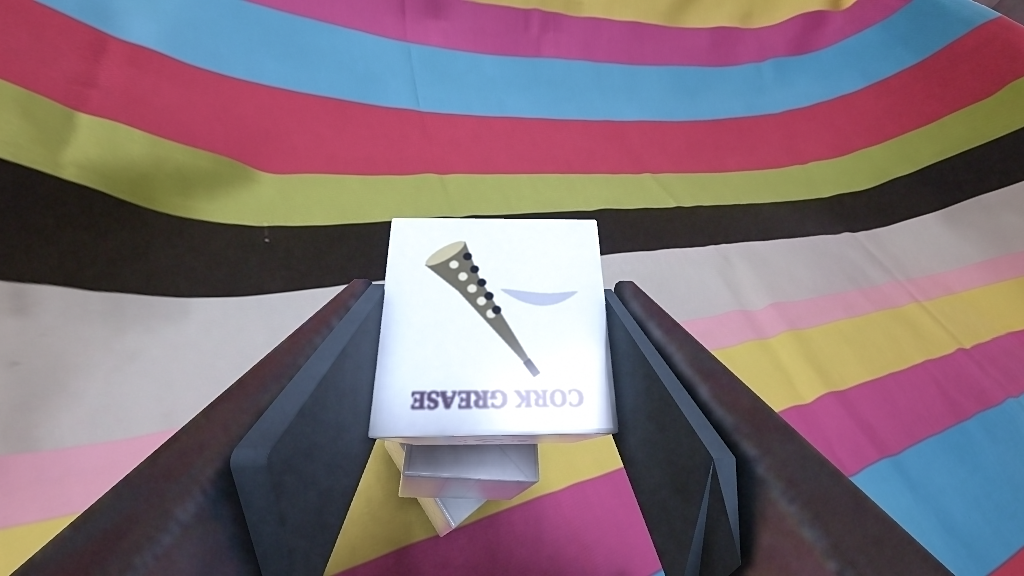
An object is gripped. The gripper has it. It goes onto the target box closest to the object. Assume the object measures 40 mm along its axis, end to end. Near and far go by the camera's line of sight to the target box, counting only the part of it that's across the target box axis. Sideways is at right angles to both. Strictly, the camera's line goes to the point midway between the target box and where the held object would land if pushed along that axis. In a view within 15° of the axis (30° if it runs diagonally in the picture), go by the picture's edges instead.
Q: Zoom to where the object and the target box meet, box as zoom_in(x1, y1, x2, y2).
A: zoom_in(320, 136, 760, 576)
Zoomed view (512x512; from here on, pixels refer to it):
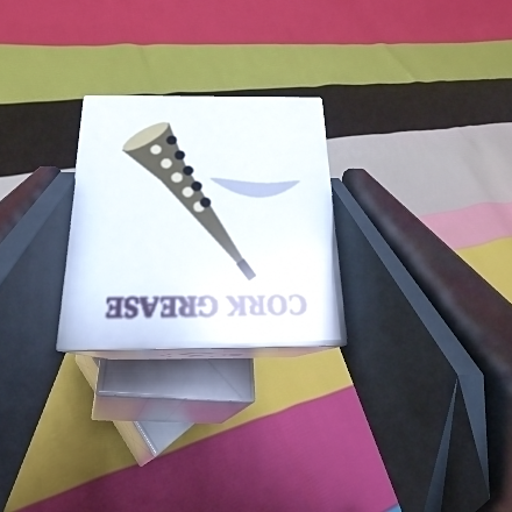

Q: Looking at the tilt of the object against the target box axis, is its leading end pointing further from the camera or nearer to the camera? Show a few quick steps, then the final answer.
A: Leading end at [203, 265]
30 mm back along its center line: [203, 224]
If it were straight, that would be at [242, 192]
The difference has a component of 41.8 px nearer to the camera
At about 4.74 px/mm, that's 41.8 / 4.74 = 8.8 mm
Its tail end leans asin(8.8 / 30) = 17° that way, so its leading end points further from the camera
Answer: Further

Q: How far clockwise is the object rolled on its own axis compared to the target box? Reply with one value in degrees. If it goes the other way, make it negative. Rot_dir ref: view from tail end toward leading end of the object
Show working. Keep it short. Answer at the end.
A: Across its leading end, its midline runs from [115, 266] to [290, 264]
Matched to the target box, that would run from [116, 262] to [290, 268]
So it's rolled about 2° anticlockwise
Answer: -2

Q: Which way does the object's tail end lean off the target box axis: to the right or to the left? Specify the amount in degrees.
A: 6 degrees left
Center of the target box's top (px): [182, 309]
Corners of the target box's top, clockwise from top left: [117, 228], [249, 244], [257, 403], [94, 396]
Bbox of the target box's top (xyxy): [94, 228, 257, 403]
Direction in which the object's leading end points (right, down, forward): [-0.04, 0.40, 0.92]
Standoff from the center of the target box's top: 27.7 mm
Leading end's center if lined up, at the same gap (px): [206, 266]
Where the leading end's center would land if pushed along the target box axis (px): [180, 309]
